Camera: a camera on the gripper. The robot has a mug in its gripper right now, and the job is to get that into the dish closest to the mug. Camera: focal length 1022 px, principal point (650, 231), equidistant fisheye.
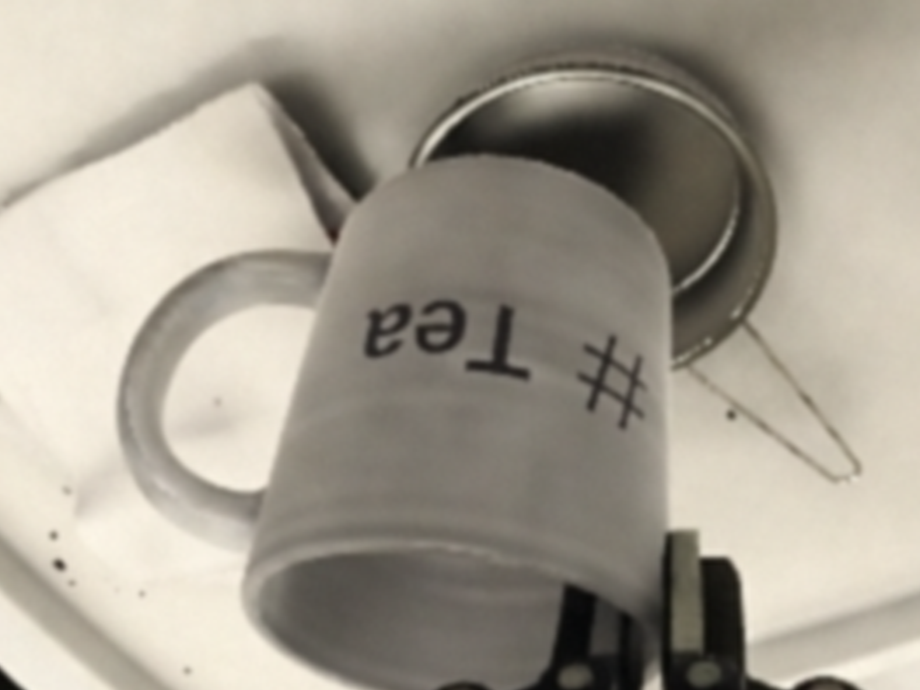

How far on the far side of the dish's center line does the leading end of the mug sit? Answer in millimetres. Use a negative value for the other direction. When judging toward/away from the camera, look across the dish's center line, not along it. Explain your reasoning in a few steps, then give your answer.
Leading end at (501, 281), dish at (585, 242)
Gap along the axis ≈ 16.2 mm
Pushed straight in, it lands at (509, 244)
Its miss has a component of 13.0 px farther from the camera
Scale that way ≈ 3.27 px/mm
Offset = 13.0 / 3.27 = 4.0 mm
So: 4.0

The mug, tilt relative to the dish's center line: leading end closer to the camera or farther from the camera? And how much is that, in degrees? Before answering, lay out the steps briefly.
Leading end at (501, 281)
50 mm back along its center line: (476, 452)
If it were straight, that would be at (475, 421)
The difference has a component of 34.7 px farther from the camera
At about 3.41 px/mm, that's 34.7 / 3.41 = 10.2 mm
Its rear end leans asin(10.2 / 50) = 12° that way, so its leading end points closer to the camera
So: 12° closer

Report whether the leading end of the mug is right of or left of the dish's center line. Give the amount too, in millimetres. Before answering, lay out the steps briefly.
Leading end at (501, 281), dish at (585, 242)
Gap along the axis ≈ 16.2 mm
Pushed straight in, it lands at (509, 244)
Its miss has a component of 75.7 px left
Scale that way ≈ 3.91 px/mm
Offset = 75.7 / 3.91 = 19.4 mm
So: 19.4 mm left

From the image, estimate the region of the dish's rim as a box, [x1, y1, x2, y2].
[411, 80, 758, 377]

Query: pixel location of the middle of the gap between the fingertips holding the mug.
(654, 571)

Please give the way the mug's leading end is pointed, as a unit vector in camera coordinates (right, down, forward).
[0.01, -0.69, 0.72]

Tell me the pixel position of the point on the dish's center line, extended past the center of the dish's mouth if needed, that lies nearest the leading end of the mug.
(582, 279)

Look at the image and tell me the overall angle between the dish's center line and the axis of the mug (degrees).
12
